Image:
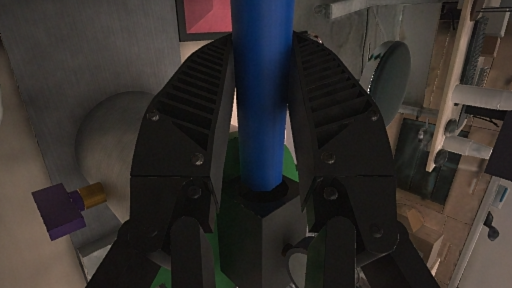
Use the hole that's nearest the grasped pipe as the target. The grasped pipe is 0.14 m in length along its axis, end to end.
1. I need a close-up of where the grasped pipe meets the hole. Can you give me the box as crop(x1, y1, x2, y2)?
crop(160, 30, 360, 230)
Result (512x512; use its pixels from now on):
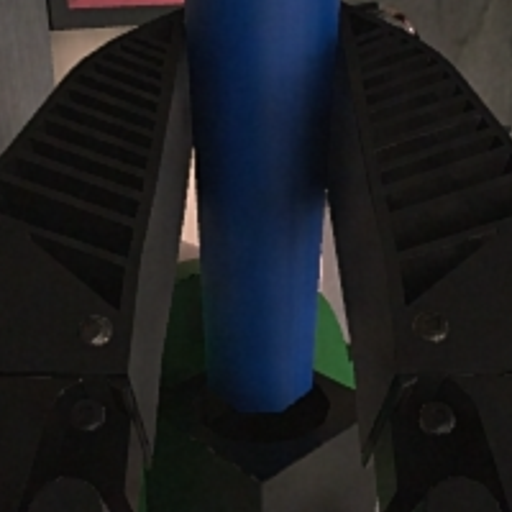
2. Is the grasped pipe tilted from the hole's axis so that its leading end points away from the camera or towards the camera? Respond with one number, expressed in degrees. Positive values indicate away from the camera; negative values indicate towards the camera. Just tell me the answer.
15
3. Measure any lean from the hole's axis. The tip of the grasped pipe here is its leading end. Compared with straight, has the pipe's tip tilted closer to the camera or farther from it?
Farther from the camera.
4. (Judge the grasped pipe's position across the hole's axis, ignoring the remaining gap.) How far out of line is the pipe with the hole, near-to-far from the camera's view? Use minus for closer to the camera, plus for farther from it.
+2.6 mm
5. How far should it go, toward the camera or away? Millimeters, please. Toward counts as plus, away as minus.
+2.6 mm
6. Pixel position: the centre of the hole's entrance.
(261, 402)
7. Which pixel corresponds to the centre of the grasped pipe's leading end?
(259, 376)
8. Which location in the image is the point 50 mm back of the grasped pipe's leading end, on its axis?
(260, 175)
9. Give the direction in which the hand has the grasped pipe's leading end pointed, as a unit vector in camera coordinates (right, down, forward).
[0.01, 0.77, 0.63]
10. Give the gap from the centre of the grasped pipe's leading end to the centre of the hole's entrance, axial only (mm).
5.0 mm
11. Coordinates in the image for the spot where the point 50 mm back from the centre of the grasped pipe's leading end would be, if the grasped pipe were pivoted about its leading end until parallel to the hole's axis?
(262, 148)
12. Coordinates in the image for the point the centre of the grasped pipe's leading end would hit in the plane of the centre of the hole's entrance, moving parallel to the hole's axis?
(259, 396)
